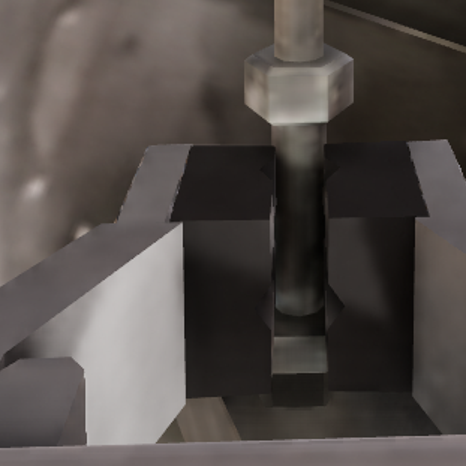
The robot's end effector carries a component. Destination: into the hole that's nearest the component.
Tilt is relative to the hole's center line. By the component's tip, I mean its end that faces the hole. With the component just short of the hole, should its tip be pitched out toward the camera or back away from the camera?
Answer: Back away from the camera
